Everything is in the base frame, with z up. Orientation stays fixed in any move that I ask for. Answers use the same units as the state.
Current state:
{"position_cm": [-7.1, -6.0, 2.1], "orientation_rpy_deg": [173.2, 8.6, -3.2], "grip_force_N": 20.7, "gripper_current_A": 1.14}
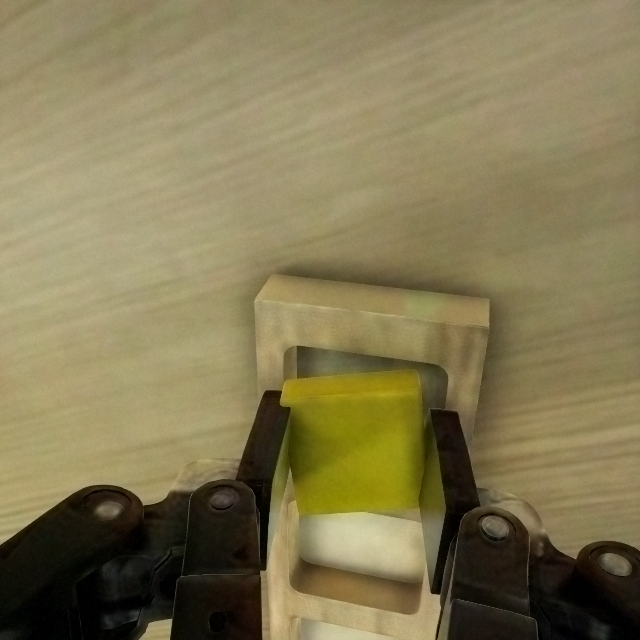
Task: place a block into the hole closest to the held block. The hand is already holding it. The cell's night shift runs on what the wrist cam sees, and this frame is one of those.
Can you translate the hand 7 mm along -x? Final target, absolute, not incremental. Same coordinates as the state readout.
[-7.8, -6.0, 2.1]
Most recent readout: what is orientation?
[173.2, 8.6, -3.2]
